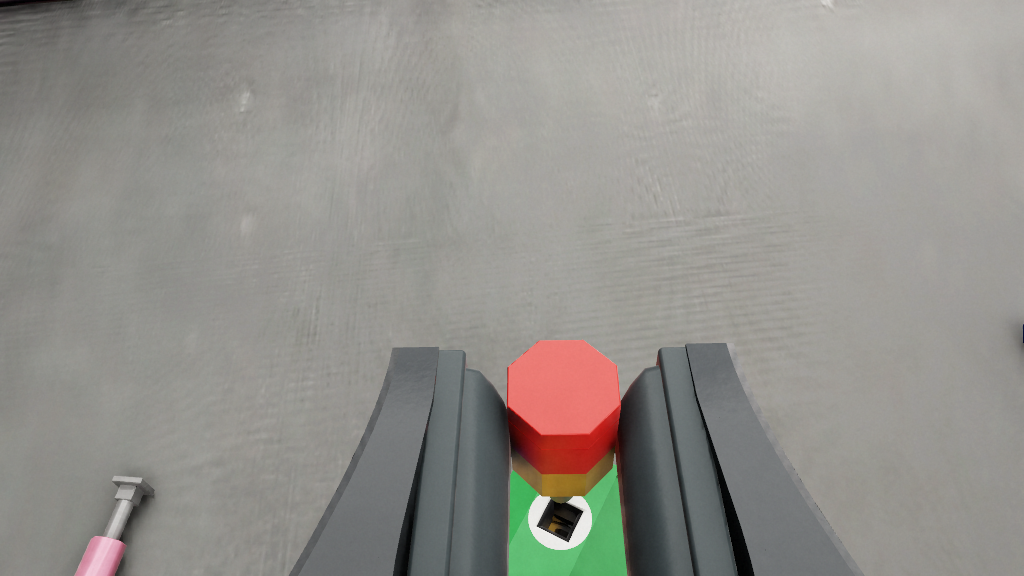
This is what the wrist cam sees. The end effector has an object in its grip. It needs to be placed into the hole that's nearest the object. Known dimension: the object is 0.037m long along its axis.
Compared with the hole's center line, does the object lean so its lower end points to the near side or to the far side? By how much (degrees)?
near side, 1 deg

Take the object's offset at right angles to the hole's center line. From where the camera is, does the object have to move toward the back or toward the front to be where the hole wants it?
back
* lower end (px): (560, 494)
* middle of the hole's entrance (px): (560, 518)
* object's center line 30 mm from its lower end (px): (562, 409)
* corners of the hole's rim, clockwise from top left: (553, 497), (581, 511), (567, 539), (538, 525)
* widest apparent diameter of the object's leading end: 26 px
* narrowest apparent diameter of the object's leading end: 24 px
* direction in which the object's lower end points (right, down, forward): [0.04, 0.63, 0.77]
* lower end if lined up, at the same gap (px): (559, 475)
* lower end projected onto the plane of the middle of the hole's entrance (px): (561, 535)
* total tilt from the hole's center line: 1 deg
